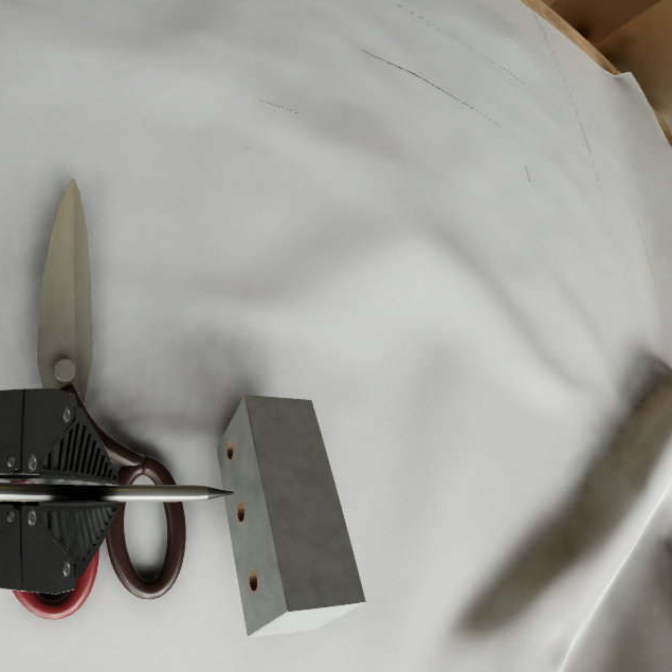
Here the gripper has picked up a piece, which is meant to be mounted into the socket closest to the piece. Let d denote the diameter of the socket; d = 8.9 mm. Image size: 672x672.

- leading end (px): (233, 493)
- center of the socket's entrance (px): (240, 512)
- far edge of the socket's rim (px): (237, 512)
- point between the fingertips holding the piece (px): (87, 493)
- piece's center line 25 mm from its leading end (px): (182, 493)
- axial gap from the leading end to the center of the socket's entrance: 0.0018 m
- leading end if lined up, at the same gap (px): (237, 512)
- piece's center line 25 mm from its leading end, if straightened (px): (181, 492)
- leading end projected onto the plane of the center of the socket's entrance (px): (237, 493)
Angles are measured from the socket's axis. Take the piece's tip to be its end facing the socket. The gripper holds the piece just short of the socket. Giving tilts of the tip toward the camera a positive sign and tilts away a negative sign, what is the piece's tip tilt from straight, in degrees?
-5°
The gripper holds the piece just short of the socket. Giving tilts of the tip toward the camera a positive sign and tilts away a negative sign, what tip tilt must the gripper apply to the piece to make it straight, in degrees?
+5°
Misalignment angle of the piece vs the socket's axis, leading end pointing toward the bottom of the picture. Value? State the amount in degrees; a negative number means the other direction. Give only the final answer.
-1
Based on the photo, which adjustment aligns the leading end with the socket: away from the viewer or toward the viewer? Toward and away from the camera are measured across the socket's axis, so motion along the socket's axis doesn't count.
toward
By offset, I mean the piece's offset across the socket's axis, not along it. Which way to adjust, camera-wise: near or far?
Near.
